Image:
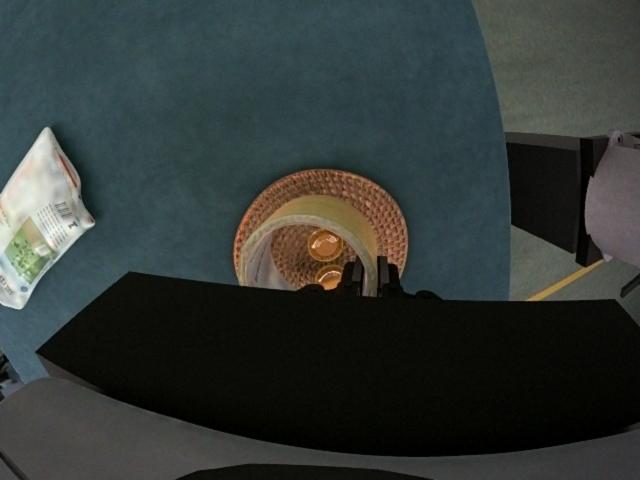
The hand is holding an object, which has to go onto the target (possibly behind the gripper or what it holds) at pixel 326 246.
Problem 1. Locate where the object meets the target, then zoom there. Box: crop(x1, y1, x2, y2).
crop(210, 130, 410, 330)
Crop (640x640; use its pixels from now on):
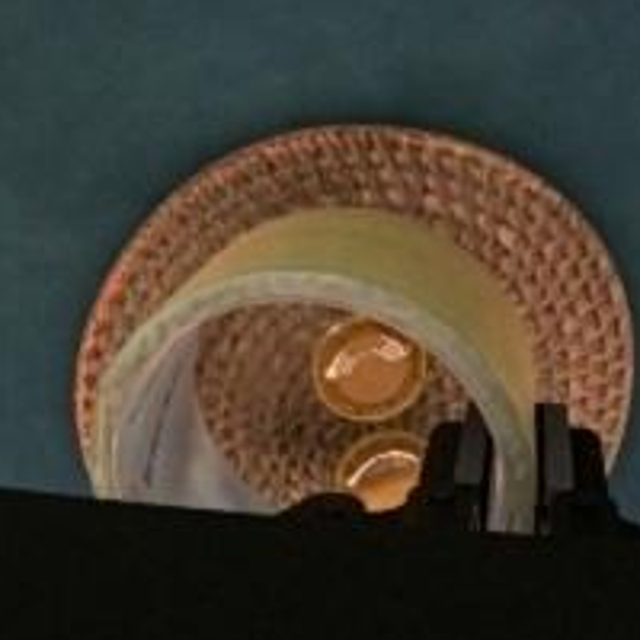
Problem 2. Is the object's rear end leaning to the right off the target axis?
no
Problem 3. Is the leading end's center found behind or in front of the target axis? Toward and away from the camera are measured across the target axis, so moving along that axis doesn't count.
in front
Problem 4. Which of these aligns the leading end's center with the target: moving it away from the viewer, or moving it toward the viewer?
away
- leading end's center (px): (348, 389)
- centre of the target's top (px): (371, 371)
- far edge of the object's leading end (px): (403, 544)
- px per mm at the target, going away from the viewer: 3.6
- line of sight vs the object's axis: 25°
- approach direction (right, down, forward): [-0.12, -0.32, 0.94]
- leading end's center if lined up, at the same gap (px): (382, 399)
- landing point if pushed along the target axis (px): (339, 361)
